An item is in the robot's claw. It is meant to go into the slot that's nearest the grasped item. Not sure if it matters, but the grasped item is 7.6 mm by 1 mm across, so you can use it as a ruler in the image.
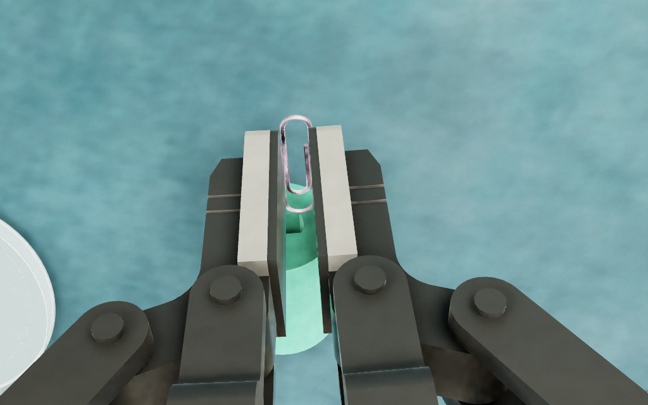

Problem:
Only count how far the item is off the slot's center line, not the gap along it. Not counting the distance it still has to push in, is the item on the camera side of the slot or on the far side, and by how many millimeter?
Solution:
On the far side, 1.7 mm.
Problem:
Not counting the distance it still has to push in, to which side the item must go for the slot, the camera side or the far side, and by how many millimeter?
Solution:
To the camera side, 1.7 mm.
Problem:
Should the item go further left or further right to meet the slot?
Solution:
left
